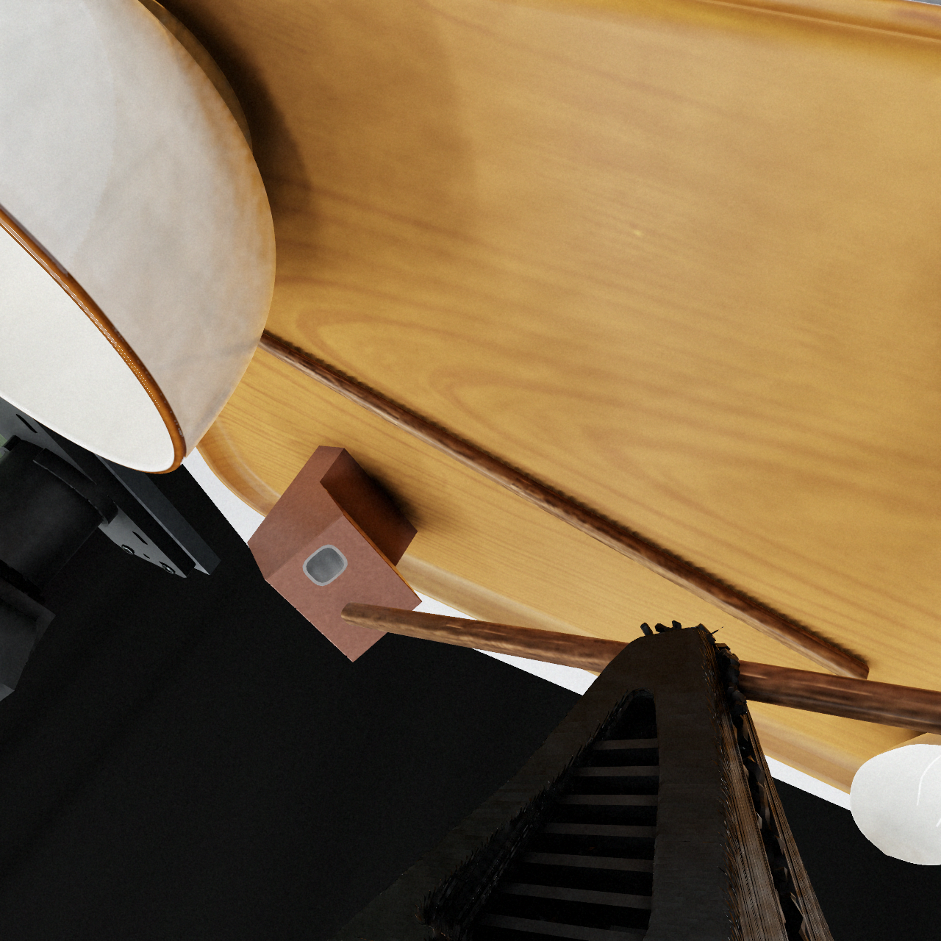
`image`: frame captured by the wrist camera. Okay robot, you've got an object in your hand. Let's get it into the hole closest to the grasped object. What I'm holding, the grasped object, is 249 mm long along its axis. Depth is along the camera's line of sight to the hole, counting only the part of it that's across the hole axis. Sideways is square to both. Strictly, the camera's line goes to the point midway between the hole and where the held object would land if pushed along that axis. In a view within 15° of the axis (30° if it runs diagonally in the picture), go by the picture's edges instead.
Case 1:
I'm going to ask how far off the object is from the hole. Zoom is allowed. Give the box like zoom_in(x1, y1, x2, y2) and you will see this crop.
zoom_in(200, 500, 430, 730)
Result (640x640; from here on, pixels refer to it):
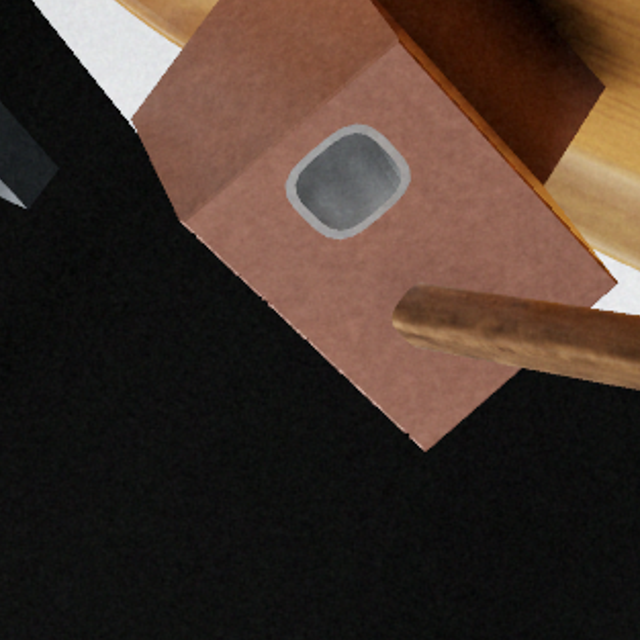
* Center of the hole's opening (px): [348, 182]
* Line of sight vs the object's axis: 28.5°
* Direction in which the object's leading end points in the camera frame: [-0.59, 0.06, 0.80]
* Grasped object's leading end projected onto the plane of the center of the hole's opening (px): [332, 178]
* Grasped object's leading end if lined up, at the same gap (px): [434, 318]

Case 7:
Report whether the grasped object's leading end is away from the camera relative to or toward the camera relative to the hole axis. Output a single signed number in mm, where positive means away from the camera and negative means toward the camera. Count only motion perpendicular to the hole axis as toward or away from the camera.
-1.7

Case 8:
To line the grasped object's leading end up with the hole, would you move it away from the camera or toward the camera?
Away

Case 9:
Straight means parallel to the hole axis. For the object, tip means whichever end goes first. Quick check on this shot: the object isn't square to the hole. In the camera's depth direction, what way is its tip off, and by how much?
Away from the camera, 16.9°

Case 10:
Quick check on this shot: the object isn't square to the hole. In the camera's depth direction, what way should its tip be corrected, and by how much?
Toward the camera, 16.9°
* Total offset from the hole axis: 2.2 mm
